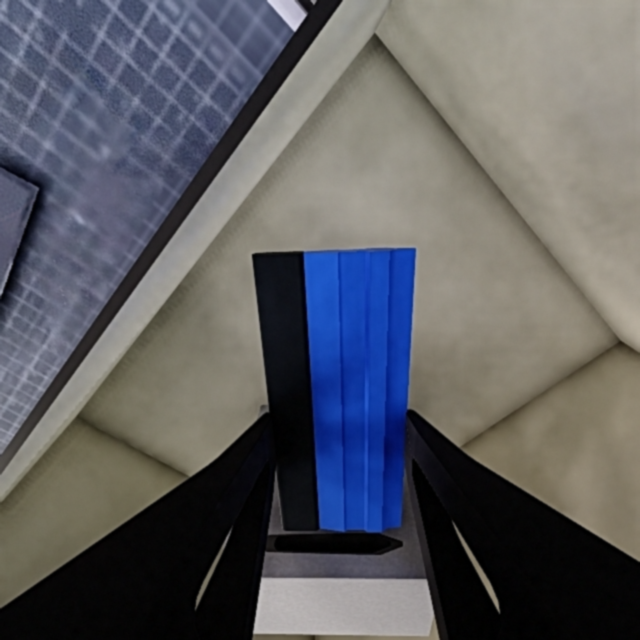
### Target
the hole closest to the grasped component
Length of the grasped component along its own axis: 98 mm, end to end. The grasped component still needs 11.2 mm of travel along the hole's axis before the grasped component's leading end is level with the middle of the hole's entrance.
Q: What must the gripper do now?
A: Tilt the grasped component's back end 7° towards the camera, pivoting on its leading end. Move the grasped component 3 mm left. Then guide it straight in.

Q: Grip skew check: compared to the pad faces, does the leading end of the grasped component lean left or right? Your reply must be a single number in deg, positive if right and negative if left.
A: 0

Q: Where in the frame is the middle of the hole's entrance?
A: [332, 543]

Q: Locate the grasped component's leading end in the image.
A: [340, 525]

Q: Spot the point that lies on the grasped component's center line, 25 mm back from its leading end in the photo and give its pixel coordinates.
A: [339, 470]

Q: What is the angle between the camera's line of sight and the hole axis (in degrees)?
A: 30

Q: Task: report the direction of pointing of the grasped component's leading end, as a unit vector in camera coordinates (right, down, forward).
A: [0.04, 0.94, 0.35]

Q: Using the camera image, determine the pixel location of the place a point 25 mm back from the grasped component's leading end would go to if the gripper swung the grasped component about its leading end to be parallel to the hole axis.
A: [339, 478]

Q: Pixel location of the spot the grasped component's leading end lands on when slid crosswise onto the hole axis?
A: [331, 525]

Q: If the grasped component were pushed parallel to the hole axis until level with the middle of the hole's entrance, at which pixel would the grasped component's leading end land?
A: [341, 543]

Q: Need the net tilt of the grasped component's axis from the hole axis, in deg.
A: 7
